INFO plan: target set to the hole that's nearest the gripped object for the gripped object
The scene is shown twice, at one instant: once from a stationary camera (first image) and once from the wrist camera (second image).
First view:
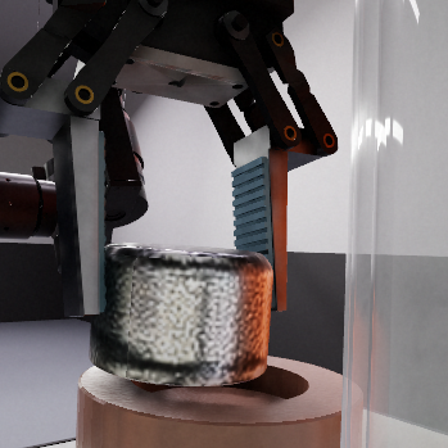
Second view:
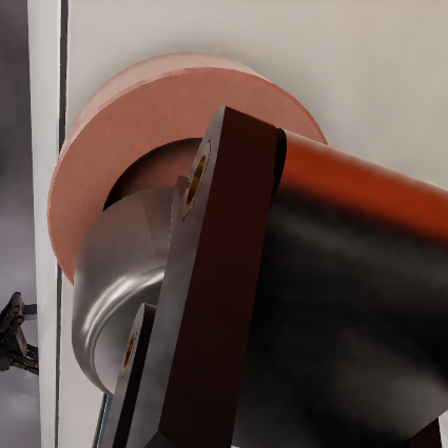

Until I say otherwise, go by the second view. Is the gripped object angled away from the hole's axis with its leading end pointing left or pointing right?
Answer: Left
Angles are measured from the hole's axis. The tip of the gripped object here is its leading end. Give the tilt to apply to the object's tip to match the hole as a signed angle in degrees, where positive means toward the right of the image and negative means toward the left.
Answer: +3°
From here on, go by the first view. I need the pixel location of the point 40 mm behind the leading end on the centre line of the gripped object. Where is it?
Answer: (185, 250)
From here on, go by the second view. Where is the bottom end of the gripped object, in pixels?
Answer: (165, 269)
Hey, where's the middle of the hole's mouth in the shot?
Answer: (192, 232)
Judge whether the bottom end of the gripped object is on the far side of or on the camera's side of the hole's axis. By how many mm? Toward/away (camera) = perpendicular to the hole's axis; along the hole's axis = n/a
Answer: Far side, 8.9 mm
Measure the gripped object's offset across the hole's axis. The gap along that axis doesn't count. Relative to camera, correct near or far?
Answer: Near
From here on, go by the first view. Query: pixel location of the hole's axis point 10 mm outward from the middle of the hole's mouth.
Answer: (219, 350)
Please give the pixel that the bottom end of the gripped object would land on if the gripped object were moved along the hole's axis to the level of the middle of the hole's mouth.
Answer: (177, 377)
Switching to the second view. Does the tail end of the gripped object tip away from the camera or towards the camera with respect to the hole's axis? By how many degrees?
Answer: Away, 1 degree
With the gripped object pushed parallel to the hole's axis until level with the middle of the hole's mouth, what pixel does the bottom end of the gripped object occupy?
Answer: (163, 260)
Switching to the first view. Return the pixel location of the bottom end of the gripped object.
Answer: (178, 359)
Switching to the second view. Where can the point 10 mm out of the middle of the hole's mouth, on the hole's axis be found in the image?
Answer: (196, 247)
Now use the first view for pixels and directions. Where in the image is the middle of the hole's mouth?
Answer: (218, 377)
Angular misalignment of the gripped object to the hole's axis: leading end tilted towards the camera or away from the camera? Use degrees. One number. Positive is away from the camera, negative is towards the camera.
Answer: 2
